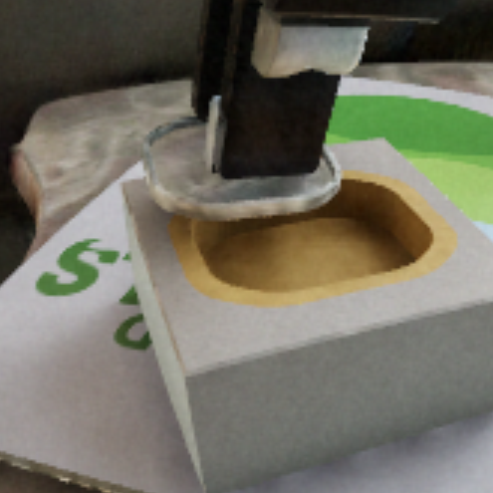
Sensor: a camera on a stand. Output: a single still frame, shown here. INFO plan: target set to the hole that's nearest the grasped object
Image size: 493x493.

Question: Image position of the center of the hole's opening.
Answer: [310, 227]
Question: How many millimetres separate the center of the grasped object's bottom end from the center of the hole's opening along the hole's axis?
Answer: 6.4 mm
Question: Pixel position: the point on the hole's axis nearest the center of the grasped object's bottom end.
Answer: [311, 198]
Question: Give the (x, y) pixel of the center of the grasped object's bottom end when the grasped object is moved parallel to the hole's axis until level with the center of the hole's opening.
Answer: [240, 196]
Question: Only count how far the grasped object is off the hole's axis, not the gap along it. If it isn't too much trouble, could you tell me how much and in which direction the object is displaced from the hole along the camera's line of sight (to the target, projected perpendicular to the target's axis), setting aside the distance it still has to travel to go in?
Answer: 14.6 mm away from the camera
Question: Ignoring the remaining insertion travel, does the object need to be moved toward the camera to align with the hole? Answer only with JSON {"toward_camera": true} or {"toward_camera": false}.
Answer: {"toward_camera": true}
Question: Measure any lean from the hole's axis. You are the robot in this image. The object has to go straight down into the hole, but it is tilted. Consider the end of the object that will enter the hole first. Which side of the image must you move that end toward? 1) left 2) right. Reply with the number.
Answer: 2
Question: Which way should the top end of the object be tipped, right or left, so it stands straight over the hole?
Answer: It should be tipped left.
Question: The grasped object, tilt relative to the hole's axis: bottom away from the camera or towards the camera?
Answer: away
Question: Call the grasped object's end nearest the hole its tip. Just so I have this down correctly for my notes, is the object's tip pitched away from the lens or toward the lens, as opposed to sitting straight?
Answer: Away
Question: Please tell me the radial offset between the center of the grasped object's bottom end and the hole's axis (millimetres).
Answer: 20.4 mm
